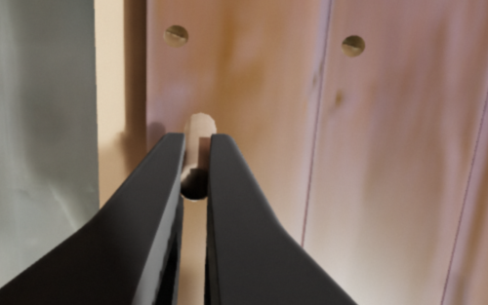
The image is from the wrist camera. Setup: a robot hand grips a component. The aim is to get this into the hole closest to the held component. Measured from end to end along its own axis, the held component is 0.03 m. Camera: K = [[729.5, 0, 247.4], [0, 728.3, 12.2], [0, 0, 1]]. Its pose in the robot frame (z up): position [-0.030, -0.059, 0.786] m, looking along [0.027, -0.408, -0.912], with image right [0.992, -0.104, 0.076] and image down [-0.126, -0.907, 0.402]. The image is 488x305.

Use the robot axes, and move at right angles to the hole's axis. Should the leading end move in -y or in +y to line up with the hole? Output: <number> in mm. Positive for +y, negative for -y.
4.0
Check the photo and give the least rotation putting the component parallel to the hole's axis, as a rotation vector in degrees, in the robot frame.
[17, 0, 0]
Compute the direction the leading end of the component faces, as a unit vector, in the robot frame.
[0.00, -0.30, -0.95]
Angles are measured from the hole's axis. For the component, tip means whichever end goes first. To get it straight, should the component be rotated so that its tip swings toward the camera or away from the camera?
Toward the camera
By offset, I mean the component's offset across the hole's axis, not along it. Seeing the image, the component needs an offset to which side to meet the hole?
The left
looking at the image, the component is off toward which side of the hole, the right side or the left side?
the right side
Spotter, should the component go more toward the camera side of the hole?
Yes
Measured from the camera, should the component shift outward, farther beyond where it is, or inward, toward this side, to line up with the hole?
Inward
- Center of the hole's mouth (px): (176, 36)
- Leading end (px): (200, 126)
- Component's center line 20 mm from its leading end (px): (197, 161)
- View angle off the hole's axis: 26°
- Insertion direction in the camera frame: [-0.08, -0.40, 0.91]
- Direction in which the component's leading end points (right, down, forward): [-0.04, -0.11, 0.99]
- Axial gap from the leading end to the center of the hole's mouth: 30.9 mm
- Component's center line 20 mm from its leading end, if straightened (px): (202, 196)
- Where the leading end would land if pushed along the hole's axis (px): (198, 50)
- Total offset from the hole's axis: 5.9 mm
